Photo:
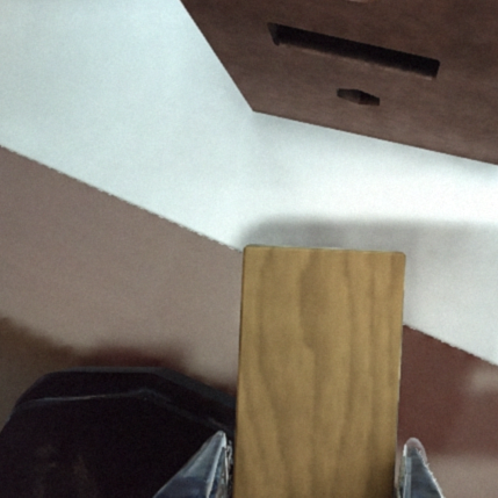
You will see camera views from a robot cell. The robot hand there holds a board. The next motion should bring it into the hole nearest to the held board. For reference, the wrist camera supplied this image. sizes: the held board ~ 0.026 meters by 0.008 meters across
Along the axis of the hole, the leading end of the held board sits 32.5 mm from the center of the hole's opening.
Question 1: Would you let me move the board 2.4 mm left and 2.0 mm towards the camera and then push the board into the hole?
No. Tilt the board's tail end 10° left and 5° towards the camera, pivoting on its leading end. Roll it 7° counterclockwise, as seen from its tail end. Then make that move, and push it straight in.

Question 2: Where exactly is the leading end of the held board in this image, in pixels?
(325, 247)

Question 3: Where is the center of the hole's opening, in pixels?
(354, 52)

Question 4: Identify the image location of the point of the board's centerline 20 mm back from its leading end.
(319, 368)

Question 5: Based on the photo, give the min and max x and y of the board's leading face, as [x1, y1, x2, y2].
[243, 243, 407, 252]

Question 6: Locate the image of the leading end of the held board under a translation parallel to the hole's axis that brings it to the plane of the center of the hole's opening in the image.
(367, 60)

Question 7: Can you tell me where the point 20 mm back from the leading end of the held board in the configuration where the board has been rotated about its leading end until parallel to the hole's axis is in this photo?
(298, 367)
